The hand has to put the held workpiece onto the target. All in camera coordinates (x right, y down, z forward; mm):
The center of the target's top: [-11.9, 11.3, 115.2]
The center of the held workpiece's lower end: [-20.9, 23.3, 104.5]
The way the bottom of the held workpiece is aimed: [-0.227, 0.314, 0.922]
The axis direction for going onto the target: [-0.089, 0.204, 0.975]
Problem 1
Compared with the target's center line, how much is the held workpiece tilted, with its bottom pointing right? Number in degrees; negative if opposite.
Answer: -8
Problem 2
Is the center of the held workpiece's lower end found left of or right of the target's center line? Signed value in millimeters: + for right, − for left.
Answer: -9.6
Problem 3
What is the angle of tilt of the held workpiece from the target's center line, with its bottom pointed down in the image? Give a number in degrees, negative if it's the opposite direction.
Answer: 7
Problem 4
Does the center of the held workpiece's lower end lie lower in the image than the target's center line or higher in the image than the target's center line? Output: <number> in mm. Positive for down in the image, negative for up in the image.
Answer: 14.0
